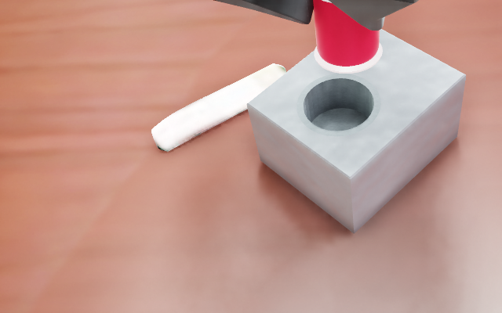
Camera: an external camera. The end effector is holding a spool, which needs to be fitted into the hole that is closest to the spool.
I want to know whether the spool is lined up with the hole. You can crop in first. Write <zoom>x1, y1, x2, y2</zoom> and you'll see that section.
<zoom>270, 0, 450, 180</zoom>
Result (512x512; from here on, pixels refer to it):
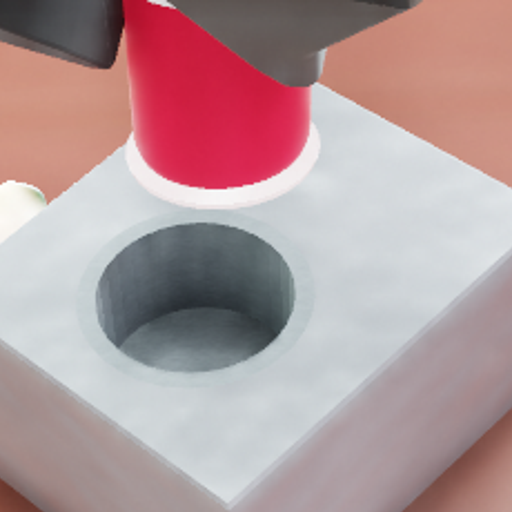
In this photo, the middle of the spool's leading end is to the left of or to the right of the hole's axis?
Right
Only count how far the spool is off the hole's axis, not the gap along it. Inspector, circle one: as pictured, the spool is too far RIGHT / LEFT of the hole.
Right
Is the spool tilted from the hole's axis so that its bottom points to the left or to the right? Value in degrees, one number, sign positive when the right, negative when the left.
-1
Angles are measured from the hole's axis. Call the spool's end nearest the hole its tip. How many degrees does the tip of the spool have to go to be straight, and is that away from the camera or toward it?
9°, away from the camera
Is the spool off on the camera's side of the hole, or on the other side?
the other side
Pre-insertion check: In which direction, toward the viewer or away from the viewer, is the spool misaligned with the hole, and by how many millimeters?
Away from the viewer, 6.0 mm
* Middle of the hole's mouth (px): (194, 295)
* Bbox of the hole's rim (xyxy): [95, 222, 295, 373]
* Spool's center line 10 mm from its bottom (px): (219, 81)
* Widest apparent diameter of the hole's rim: 201 px
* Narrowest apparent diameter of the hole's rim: 149 px
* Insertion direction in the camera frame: [0.16, 0.60, 0.79]
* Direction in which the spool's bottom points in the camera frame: [0.13, 0.72, 0.69]
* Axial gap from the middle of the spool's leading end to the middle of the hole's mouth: 1.83 cm
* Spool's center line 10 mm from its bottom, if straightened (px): (218, 89)
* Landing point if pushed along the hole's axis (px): (228, 256)
